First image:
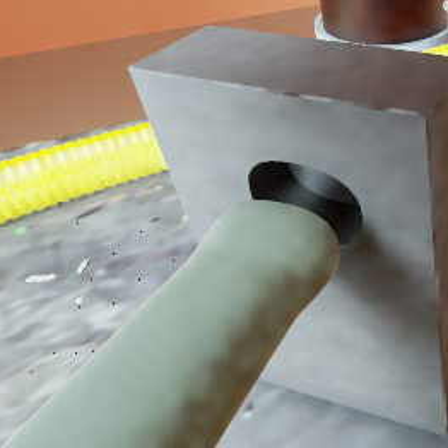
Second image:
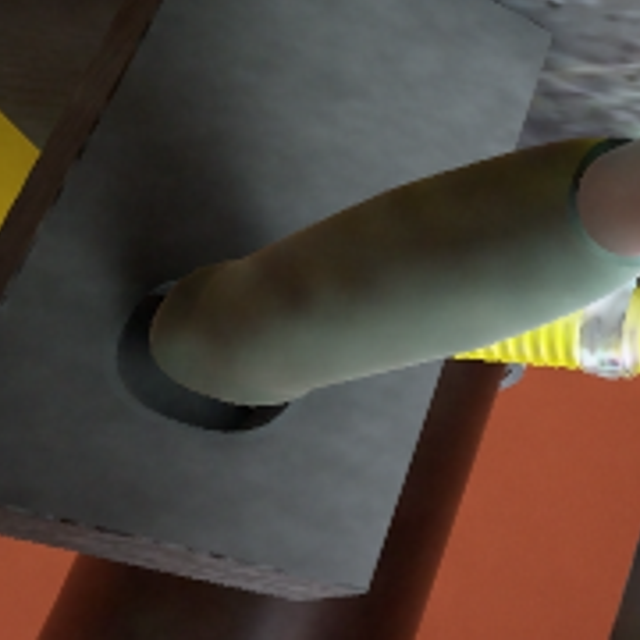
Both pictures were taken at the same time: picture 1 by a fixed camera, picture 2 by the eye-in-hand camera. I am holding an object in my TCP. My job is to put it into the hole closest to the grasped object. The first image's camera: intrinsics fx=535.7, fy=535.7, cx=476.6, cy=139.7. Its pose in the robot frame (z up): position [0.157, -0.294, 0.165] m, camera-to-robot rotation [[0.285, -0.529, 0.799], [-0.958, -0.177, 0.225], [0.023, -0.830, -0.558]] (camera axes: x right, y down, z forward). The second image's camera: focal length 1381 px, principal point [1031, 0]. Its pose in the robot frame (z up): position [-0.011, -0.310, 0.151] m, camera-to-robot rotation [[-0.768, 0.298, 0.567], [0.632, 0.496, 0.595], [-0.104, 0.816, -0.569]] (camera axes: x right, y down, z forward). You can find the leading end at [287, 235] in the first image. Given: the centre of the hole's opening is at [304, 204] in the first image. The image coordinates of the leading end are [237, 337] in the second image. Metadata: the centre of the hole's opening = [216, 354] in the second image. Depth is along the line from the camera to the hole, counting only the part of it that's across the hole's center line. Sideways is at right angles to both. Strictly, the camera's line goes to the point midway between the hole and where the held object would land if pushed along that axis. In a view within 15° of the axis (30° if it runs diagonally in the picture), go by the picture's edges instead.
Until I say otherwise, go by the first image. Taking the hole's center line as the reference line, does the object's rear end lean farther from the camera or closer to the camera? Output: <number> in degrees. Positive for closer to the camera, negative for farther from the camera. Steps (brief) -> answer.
If it were straight, the object would be seen about 56° from end-on
It's seen about 49° from end-on
Its rear end leans 56 - 49 = 7° closer to the camera, so its leading end points farther from the camera
So: 7

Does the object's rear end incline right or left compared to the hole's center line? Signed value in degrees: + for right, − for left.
1
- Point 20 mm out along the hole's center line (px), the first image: [249, 267]
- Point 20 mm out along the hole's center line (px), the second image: [272, 335]
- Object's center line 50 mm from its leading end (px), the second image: [355, 298]
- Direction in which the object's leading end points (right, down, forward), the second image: [-0.70, 0.27, 0.66]
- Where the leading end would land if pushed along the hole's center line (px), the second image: [213, 345]
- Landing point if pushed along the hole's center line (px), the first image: [309, 209]
